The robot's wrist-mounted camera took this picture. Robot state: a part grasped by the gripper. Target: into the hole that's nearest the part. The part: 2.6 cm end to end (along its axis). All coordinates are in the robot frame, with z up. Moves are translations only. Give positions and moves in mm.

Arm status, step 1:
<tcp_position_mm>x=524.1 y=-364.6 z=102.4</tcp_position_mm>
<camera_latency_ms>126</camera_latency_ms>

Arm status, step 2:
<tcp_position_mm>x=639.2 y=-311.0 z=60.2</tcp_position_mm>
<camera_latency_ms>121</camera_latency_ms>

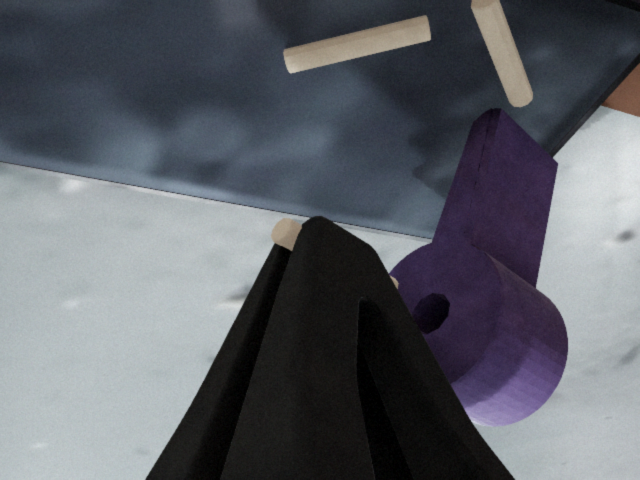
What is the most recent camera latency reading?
121 ms
